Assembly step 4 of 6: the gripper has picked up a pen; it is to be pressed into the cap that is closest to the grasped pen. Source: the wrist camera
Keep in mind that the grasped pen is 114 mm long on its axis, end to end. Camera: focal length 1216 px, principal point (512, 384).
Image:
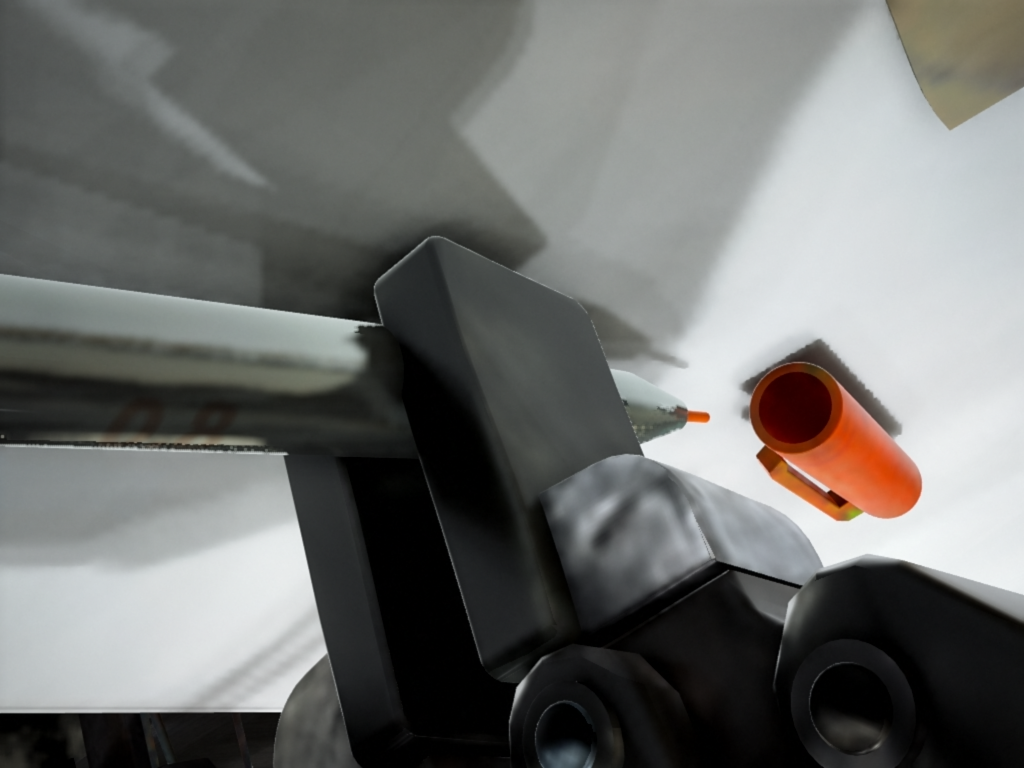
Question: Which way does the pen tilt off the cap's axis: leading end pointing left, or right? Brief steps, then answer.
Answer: Leading end at (705, 417)
50 mm back along its center line: (441, 396)
If it were straight, that would be at (514, 291)
The difference has a component of 79.8 px left
At about 10.11 px/mm, that's 79.8 / 10.11 = 7.9 mm
Its back end leans asin(7.9 / 50) = 9° that way, so its leading end points right
Answer: right
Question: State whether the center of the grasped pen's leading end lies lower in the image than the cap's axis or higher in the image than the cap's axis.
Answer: lower
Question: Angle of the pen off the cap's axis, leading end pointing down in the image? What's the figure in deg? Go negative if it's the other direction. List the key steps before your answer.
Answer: Leading end at (705, 417)
50 mm back along its center line: (441, 396)
If it were straight, that would be at (514, 291)
The difference has a component of 87.9 px down in the image
At about 10.91 px/mm, that's 87.9 / 10.91 = 8.1 mm
Its back end leans asin(8.1 / 50) = 9° that way, so its leading end points up in the image
Answer: -9
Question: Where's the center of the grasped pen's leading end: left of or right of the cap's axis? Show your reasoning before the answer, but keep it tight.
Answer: Leading end at (705, 417), cap at (794, 407)
Gap along the axis ≈ 14.9 mm
Pushed straight in, it lands at (742, 442)
Its miss has a component of 54.4 px left
Scale that way ≈ 7.53 px/mm
Offset = 54.4 / 7.53 = 7.2 mm
Answer: left
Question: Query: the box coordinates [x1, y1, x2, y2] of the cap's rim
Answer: [758, 372, 831, 443]
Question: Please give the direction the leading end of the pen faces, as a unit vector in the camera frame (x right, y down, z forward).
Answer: [0.59, 0.06, 0.80]
